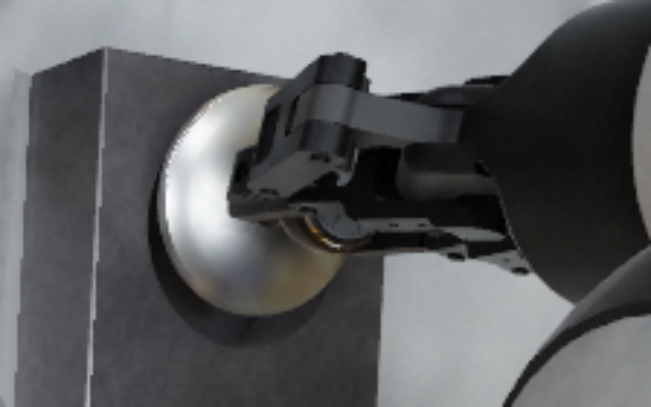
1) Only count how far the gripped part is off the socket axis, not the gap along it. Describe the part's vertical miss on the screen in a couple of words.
Too far up

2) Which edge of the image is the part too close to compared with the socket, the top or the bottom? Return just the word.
top

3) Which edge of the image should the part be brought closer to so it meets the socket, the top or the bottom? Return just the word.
bottom

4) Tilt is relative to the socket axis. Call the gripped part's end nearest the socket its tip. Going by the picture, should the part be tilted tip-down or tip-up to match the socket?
tip-down

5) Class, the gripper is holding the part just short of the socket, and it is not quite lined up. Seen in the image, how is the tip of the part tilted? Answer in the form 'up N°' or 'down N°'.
up 3°

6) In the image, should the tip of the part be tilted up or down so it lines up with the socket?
down

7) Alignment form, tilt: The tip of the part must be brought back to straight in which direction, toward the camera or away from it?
The tip must be brought back 6° toward the camera.
